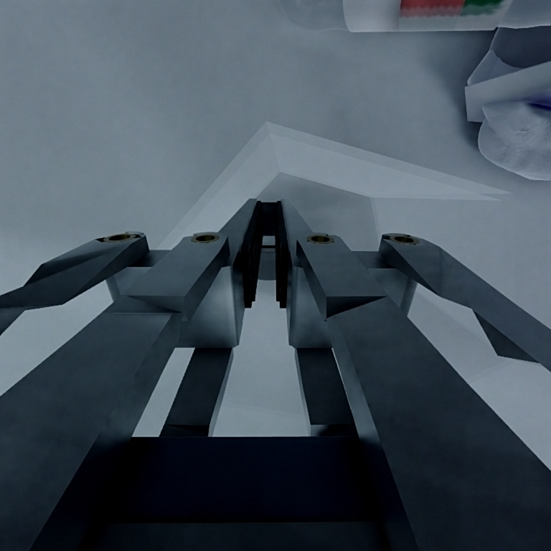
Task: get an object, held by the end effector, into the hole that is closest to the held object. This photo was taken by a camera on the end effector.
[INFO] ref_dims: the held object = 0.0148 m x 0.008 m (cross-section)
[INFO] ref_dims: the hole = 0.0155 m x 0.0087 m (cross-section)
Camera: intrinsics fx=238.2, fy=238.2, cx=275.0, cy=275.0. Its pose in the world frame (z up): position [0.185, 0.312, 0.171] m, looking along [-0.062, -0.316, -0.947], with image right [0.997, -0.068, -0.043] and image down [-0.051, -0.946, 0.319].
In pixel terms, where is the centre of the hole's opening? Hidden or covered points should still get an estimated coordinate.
(269, 246)
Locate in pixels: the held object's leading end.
(269, 235)
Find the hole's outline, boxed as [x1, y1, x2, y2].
[256, 245, 282, 248]
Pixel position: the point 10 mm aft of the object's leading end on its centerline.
(269, 218)
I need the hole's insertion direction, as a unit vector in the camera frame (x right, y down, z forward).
[0.00, 0.95, 0.32]
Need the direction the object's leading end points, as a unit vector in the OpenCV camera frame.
[0.00, 0.99, 0.14]
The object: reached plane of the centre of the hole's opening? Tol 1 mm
no
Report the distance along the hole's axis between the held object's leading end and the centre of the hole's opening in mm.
7.1 mm
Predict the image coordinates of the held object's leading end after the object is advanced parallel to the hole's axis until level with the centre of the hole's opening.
(269, 247)
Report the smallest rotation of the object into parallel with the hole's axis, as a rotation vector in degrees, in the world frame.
[11, -1, 0]
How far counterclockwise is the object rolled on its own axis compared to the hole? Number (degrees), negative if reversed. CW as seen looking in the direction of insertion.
2
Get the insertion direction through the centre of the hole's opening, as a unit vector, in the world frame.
[-0.06, -1.00, 0.00]
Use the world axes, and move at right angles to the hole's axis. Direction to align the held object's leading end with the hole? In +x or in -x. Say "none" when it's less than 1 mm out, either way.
none
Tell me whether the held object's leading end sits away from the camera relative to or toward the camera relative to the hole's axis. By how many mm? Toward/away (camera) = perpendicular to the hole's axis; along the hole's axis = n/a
Can't tell exactly from this view: somewhere between 10.0 mm toward and 3.0 mm away. A closer look or another angle would help.
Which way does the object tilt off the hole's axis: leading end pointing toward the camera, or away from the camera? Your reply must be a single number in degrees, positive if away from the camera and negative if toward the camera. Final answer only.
-11
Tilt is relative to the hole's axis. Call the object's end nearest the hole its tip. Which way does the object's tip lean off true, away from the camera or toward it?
Toward
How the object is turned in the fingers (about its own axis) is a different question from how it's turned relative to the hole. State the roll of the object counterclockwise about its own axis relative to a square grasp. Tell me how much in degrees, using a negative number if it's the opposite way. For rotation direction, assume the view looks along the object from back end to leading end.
0
